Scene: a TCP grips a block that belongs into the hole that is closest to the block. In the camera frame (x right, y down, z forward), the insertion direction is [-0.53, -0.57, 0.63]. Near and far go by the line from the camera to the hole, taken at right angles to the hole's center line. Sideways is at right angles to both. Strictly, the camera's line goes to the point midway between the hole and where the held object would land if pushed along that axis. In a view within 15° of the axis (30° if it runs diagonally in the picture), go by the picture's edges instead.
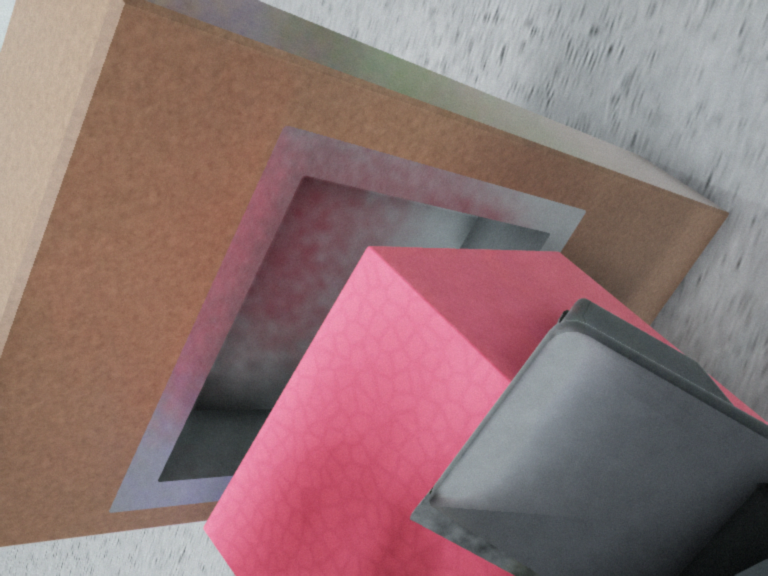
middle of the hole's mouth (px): (367,349)
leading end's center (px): (394,377)
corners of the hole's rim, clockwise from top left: (303,175), (551,233), (408,460), (156,482)
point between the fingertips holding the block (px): (513,472)
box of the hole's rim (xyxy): [156, 175, 551, 482]
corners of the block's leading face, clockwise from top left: (367,244), (558,250), (411,459), (201,528)
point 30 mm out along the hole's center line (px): (461,461)
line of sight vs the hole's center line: 53.7°
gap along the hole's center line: 9 mm
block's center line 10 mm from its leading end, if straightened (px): (425,414)
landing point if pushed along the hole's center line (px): (368,346)
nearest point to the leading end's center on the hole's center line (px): (393,380)
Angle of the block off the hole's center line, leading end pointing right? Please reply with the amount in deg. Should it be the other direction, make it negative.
-3.1
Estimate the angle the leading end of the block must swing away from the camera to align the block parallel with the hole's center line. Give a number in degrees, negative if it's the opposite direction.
10.5
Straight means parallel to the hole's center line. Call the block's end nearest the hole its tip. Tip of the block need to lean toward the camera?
No
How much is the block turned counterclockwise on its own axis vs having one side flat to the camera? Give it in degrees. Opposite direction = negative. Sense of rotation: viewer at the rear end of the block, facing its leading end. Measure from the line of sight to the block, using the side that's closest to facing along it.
30.9
